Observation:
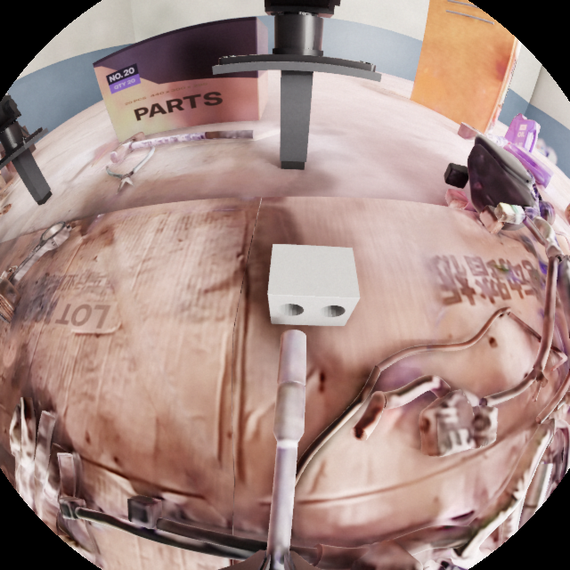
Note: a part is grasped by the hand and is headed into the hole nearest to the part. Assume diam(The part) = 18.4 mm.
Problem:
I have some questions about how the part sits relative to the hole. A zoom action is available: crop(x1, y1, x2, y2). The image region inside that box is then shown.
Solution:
crop(230, 260, 400, 430)
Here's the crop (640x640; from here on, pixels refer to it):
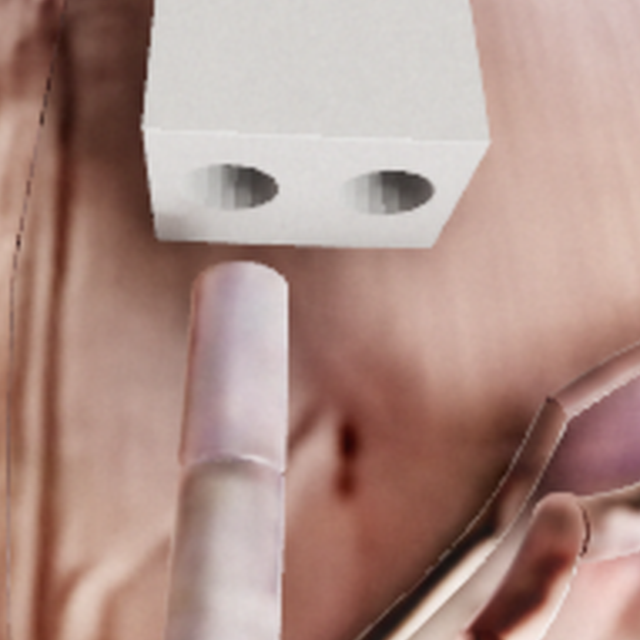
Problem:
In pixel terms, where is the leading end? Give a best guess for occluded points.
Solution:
(240, 285)
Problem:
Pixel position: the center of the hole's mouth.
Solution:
(228, 188)
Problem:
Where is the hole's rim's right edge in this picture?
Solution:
(279, 190)
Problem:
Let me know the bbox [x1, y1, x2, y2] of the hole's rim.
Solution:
[178, 164, 279, 210]
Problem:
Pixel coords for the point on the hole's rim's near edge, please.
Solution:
(229, 164)
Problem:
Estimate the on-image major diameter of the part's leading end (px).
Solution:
95
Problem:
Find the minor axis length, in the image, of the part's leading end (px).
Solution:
50
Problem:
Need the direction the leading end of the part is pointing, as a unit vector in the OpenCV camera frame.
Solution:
[0.06, -0.71, 0.70]
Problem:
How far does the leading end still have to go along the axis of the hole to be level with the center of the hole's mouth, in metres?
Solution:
0.0160 m
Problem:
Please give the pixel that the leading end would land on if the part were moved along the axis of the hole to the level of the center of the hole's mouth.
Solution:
(243, 211)
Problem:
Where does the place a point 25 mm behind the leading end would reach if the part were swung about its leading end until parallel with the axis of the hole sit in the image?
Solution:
(236, 411)
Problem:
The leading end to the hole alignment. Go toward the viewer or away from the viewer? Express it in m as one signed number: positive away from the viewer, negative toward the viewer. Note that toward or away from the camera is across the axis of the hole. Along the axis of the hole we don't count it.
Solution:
-0.0101
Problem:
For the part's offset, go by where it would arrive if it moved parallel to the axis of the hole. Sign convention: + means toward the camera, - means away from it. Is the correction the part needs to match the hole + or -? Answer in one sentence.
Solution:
The correction is +.
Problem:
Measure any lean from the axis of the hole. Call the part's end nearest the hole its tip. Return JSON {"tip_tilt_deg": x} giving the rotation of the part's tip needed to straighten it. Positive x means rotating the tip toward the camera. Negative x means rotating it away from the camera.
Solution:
{"tip_tilt_deg": 11}
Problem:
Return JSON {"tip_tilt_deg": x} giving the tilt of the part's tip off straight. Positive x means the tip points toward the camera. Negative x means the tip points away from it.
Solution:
{"tip_tilt_deg": -11}
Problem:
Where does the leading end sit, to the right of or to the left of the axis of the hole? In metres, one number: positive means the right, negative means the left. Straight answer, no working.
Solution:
0.0030
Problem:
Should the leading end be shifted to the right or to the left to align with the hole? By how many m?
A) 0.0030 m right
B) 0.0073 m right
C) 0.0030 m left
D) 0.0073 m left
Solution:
C
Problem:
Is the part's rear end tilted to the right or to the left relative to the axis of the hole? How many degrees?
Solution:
1° left
